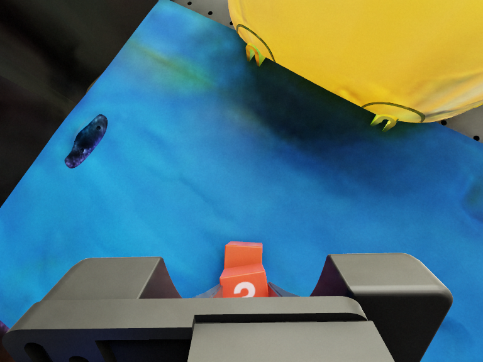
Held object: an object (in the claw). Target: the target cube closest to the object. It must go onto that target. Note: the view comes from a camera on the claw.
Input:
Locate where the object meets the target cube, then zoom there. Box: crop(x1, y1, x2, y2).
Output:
crop(170, 230, 300, 360)
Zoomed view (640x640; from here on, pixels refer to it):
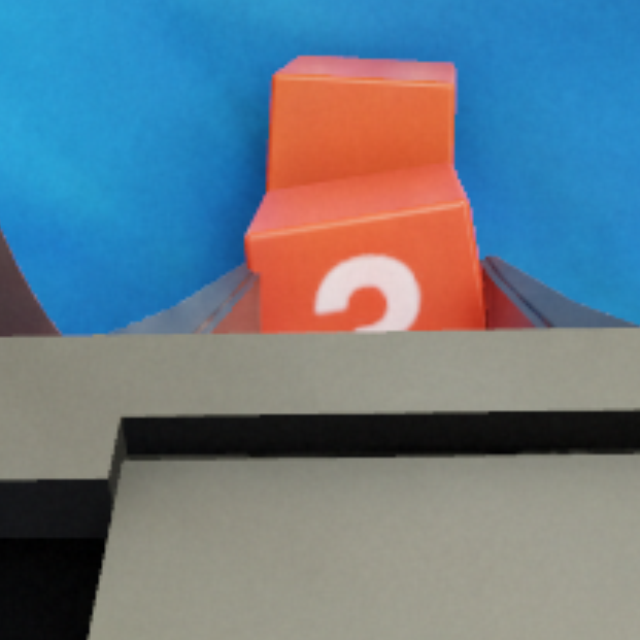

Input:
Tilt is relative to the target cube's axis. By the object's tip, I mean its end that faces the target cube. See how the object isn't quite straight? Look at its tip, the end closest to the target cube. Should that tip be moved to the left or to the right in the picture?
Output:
Right

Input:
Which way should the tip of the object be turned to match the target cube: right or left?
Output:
Right

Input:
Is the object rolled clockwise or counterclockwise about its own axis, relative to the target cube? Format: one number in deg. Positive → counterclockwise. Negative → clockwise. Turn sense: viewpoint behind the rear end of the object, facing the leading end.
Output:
11

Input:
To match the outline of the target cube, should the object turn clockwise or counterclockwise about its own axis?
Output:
Clockwise

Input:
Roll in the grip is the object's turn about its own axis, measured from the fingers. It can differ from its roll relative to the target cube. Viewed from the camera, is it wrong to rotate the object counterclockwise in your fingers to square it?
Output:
Yes

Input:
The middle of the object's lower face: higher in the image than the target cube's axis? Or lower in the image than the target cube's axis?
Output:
Lower

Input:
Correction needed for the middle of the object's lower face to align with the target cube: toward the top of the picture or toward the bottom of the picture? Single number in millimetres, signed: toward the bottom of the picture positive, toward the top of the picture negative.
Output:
-14.3
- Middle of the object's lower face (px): [373, 276]
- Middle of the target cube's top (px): [358, 175]
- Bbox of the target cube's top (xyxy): [259, 72, 456, 283]
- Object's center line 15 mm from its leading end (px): [373, 305]
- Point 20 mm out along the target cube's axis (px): [346, 205]
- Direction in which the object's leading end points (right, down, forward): [0.02, 0.20, 0.98]
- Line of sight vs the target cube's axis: 12 deg

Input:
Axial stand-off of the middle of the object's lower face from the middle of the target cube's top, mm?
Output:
Can't tell exactly from nearly end-on: roughly 0 to 5 mm. A side view would settle it.
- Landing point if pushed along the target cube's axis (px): [374, 272]
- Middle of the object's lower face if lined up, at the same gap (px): [357, 177]
